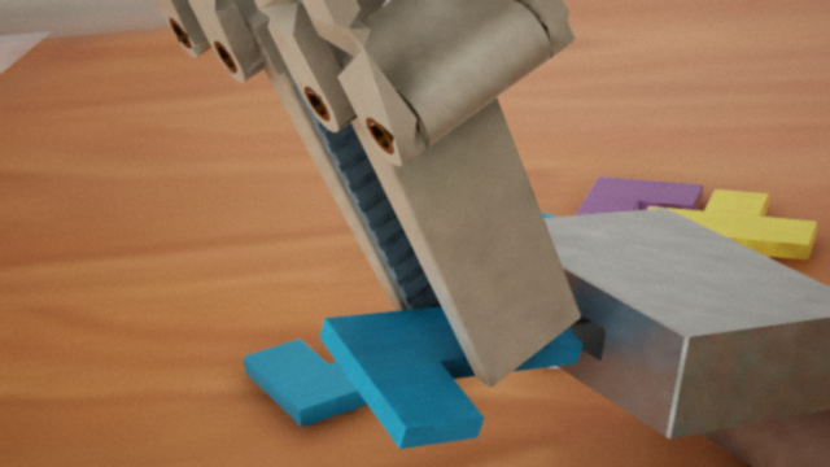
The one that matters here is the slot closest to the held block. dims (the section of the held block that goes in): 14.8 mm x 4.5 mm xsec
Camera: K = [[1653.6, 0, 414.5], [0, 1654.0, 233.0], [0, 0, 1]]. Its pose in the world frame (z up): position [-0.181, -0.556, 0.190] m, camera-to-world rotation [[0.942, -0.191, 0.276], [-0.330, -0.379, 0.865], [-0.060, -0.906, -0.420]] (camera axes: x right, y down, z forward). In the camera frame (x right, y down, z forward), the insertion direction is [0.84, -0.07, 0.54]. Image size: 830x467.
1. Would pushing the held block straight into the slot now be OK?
Not yet. Turn the held block 14° anticlockwise, as seen from its tail end. Then push it straight in.
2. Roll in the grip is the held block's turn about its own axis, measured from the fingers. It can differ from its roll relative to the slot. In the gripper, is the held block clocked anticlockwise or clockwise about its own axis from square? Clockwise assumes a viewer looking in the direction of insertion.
Clockwise
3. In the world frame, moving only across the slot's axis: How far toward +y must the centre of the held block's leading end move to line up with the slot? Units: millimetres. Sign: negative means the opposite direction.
-0.2
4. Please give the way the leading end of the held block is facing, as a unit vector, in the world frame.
[0.96, 0.19, -0.22]
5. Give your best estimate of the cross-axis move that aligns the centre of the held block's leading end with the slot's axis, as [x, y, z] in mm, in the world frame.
[0.0, -0.2, -0.2]
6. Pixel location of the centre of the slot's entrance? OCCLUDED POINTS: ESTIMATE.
(575, 329)
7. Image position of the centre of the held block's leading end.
(558, 329)
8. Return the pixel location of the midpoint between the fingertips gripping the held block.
(484, 310)
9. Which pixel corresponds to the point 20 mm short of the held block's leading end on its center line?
(465, 340)
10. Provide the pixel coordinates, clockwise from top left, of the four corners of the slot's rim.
(551, 297), (606, 330), (601, 361), (546, 327)
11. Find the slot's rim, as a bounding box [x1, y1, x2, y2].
[546, 297, 606, 361]
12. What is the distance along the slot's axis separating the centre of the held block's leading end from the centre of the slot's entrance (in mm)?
3.9
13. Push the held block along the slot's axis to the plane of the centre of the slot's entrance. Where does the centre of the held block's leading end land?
(575, 327)
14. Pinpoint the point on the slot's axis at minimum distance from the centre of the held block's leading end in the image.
(558, 331)
